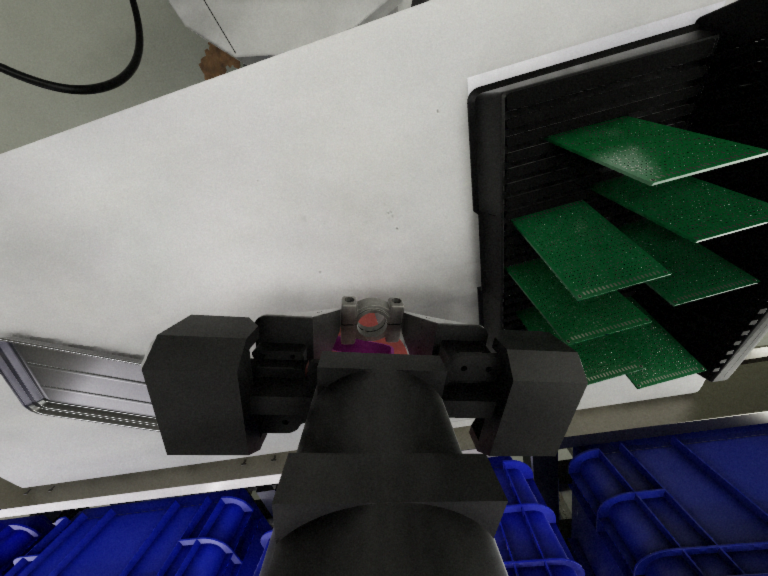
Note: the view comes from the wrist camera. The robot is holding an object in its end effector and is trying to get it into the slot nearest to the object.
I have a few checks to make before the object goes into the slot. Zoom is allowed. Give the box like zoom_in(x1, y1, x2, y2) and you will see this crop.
zoom_in(310, 280, 420, 390)
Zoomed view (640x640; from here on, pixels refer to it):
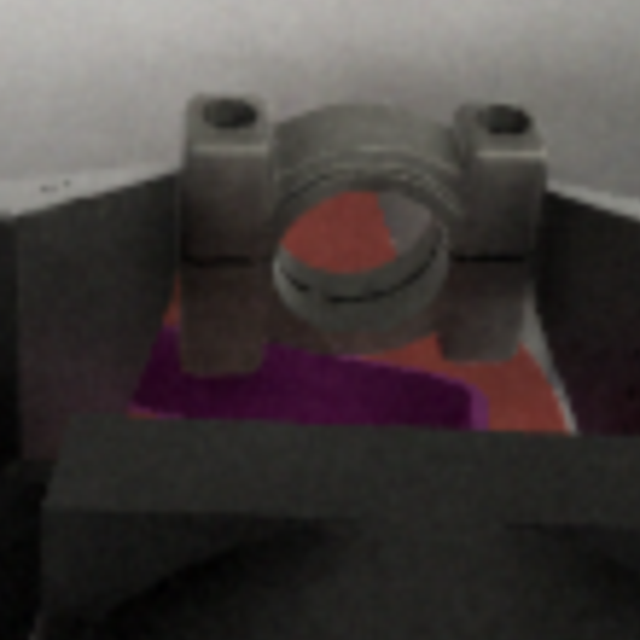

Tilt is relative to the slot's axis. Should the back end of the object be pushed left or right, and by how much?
Right, 9°

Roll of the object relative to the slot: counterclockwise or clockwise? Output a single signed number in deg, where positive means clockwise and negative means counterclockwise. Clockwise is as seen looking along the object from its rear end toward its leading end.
-8

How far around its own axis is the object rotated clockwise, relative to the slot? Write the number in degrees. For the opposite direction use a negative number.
-8

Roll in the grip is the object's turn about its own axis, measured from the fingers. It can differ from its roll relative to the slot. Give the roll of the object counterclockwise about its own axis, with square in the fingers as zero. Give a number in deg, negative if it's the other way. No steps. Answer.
7

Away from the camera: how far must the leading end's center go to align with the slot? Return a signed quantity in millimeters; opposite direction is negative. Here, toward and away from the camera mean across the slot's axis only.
5

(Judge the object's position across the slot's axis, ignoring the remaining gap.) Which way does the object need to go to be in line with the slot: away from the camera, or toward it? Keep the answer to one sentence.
It needs to go away from the camera.
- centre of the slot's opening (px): (308,393)
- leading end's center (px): (346,345)
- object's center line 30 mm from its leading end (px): (362,173)
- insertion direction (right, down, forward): [-0.26, 0.85, 0.46]
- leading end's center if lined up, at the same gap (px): (331,317)
